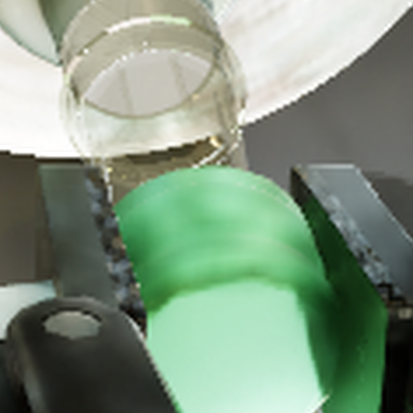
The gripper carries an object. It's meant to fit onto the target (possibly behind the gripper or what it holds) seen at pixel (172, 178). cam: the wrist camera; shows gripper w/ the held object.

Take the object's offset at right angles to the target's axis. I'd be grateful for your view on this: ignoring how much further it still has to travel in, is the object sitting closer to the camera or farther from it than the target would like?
closer
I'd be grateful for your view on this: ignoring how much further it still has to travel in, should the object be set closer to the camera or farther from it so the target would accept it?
farther
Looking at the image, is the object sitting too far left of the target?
No
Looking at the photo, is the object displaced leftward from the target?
No
